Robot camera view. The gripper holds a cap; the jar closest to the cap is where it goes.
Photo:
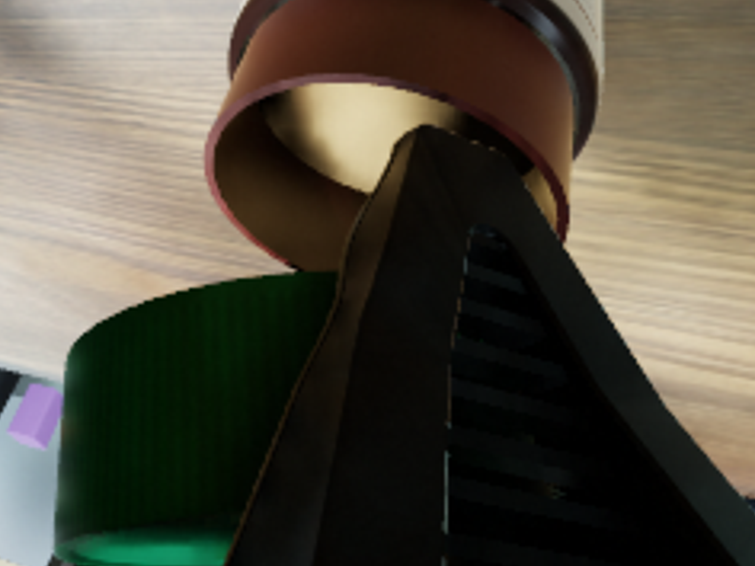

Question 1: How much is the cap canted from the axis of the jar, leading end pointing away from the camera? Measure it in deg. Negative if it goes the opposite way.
-4
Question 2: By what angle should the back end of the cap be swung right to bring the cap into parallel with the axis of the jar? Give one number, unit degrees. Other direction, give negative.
-20
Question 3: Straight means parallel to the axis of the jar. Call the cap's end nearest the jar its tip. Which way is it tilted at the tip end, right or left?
left
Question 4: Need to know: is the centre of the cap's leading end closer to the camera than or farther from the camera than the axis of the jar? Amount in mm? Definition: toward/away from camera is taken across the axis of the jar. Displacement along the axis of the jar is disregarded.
Farther, 8.4 mm
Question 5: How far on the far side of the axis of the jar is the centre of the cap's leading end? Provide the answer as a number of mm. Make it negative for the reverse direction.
+8.4
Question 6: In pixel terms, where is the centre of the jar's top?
(373, 207)
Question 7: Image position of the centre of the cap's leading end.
(294, 365)
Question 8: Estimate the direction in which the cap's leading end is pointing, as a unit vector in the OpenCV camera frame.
[-0.06, -0.82, 0.57]
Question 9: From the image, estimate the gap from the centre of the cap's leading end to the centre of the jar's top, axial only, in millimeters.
26.3 mm
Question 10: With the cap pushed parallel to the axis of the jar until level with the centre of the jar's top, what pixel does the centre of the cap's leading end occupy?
(333, 225)
